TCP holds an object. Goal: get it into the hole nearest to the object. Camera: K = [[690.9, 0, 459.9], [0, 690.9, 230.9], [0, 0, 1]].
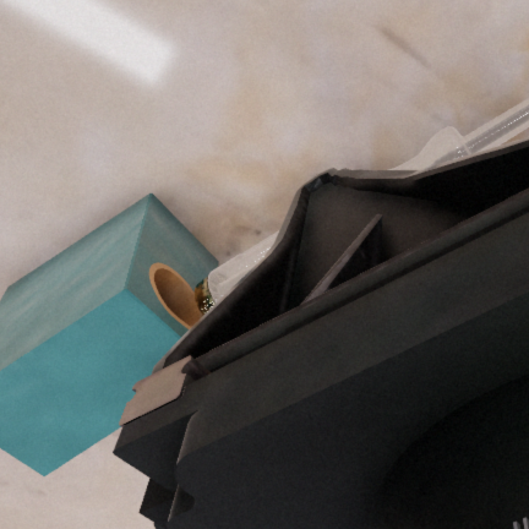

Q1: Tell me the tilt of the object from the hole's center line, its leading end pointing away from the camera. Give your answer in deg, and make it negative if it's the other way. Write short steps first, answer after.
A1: If it were straight, the object would be seen about 68° from end-on
It's seen about 62° from end-on
Its back end leans 68 - 62 = 6° toward the camera, so its leading end points away from the camera
Final answer: 6
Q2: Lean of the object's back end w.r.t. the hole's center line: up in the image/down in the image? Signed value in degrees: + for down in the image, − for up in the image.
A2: 2
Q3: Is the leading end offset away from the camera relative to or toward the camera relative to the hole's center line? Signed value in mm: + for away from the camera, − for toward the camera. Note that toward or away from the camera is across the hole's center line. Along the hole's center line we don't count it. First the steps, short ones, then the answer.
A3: Leading end at (208, 307), hole at (178, 297)
Gap along the axis ≈ 2.4 mm
Pushed straight in, it lands at (200, 312)
Its miss has a component of 8.6 px away from the camera
Scale that way ≈ 1.71 px/mm
Offset = 8.6 / 1.71 = 5.0 mm
Final answer: 5.0
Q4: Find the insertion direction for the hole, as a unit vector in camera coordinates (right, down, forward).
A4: [-0.84, 0.54, 0.03]
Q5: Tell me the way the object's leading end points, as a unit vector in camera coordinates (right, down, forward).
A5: [-0.85, 0.50, 0.13]
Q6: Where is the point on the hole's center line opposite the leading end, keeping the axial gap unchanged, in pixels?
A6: (186, 292)
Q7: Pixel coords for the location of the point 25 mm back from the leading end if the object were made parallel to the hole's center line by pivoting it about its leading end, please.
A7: (292, 252)
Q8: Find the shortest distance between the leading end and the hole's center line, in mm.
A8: 7.8 mm
